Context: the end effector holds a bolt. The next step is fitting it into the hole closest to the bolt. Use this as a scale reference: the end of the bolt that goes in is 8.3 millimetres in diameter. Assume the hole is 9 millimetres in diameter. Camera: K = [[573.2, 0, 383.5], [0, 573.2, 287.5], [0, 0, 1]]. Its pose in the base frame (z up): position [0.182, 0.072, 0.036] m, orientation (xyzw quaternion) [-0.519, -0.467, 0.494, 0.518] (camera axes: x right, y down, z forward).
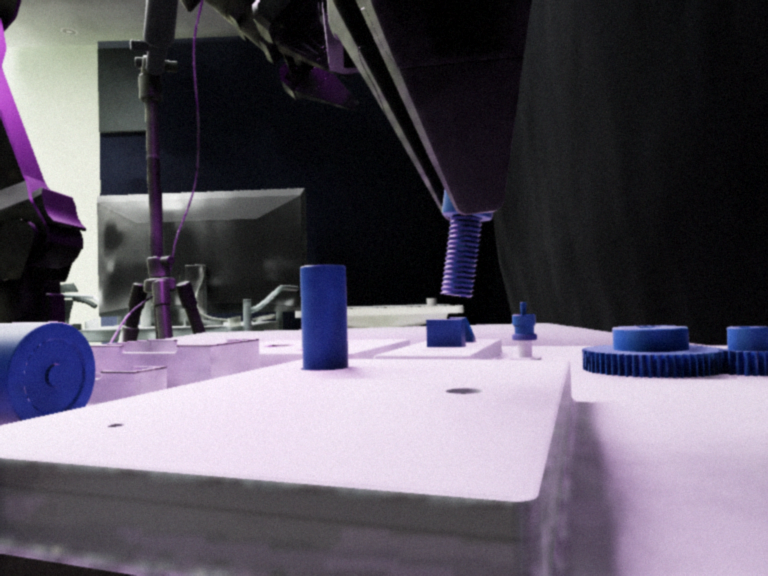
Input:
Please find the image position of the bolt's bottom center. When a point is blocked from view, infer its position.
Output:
[456, 295]

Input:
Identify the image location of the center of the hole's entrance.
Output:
[464, 390]

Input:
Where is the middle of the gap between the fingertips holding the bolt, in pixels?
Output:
[468, 217]

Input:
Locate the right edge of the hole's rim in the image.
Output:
[483, 390]

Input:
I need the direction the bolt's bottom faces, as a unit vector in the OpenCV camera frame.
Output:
[-0.14, 0.99, -0.02]

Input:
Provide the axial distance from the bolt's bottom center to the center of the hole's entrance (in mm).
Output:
23 mm

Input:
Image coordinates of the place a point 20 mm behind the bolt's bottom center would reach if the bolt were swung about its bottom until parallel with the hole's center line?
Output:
[453, 217]

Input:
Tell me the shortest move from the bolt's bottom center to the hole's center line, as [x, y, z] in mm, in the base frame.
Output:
[5.0, 0.2, 0.0]

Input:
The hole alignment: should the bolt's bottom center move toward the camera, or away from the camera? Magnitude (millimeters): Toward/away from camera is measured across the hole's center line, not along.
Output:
Toward, 5 mm

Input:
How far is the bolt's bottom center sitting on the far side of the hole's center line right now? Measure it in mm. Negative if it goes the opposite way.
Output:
5

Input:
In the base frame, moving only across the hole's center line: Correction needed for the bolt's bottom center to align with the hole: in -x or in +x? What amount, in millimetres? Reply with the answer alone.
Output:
+x, 5 mm

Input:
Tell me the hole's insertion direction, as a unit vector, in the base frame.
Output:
[0.00, 0.00, -1.00]

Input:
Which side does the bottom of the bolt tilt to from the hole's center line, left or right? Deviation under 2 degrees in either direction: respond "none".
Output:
Left
